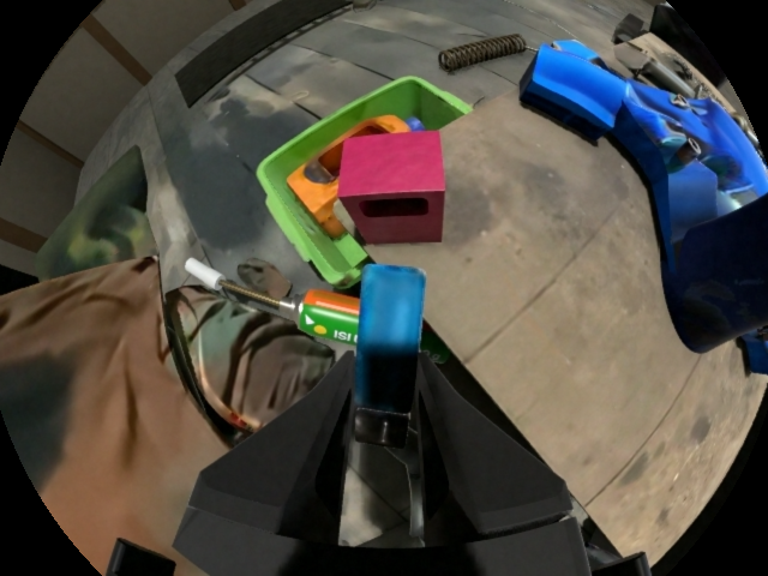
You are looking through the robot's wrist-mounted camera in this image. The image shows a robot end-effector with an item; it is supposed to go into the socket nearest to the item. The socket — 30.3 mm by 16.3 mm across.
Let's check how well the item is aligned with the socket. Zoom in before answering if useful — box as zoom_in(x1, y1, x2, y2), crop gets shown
zoom_in(180, 80, 620, 520)
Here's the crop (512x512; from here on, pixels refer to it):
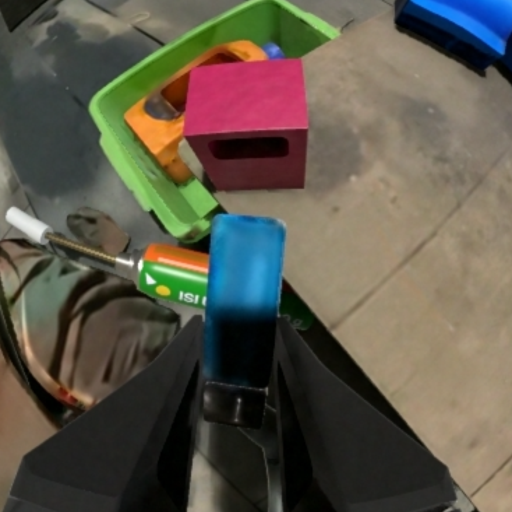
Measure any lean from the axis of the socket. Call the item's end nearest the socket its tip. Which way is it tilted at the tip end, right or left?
right
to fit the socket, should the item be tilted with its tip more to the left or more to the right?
left
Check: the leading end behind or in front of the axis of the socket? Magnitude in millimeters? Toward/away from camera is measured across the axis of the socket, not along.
4 mm in front
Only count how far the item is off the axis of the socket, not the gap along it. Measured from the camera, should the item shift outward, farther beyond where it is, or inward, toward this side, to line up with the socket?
Outward
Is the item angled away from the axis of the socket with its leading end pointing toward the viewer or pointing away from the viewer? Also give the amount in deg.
13 deg toward
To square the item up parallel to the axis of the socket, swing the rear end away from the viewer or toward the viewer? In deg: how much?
13 deg toward
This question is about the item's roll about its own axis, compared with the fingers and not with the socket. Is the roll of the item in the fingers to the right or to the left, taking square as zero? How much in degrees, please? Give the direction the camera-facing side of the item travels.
8 deg left
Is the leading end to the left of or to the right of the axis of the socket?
Right
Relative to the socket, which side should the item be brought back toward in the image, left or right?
Left
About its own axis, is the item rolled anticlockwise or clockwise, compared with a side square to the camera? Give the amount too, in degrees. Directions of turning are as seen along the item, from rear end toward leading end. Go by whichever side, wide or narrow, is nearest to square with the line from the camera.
7 deg anticlockwise
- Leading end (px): (250, 216)
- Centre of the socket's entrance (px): (249, 148)
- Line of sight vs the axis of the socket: 61 deg
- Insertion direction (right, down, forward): [0.03, -0.98, 0.21]
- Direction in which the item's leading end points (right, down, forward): [0.09, -1.00, -0.01]
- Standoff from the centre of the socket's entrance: 28 mm
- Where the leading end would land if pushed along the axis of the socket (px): (251, 144)
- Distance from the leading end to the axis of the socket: 4 mm
